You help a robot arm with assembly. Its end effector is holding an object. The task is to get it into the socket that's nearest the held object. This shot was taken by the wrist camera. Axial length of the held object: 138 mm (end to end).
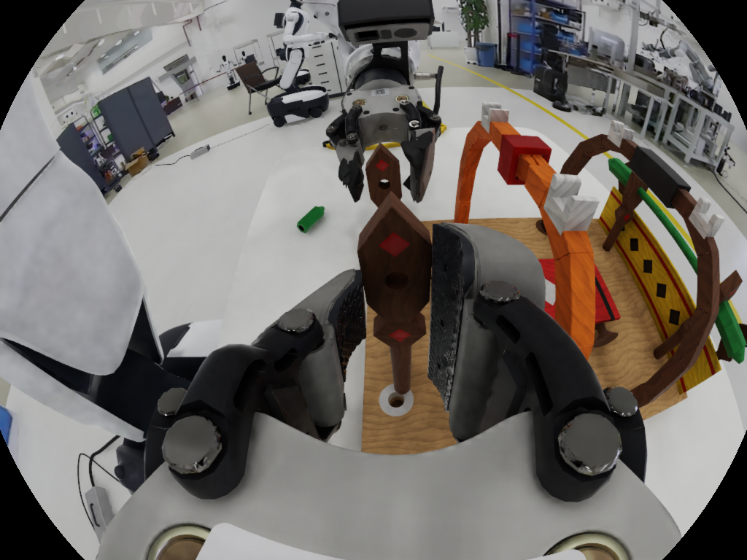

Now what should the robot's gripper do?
Swing the object's upper end 6 degrees down in the image, pivoting on its lower end. Shift the object 4.7 mm left and 5.8 mm down in the image. Then push it straight in.
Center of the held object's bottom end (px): (402, 388)
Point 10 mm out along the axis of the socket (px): (395, 396)
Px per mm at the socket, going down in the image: 1.4
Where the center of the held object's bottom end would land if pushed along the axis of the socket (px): (402, 391)
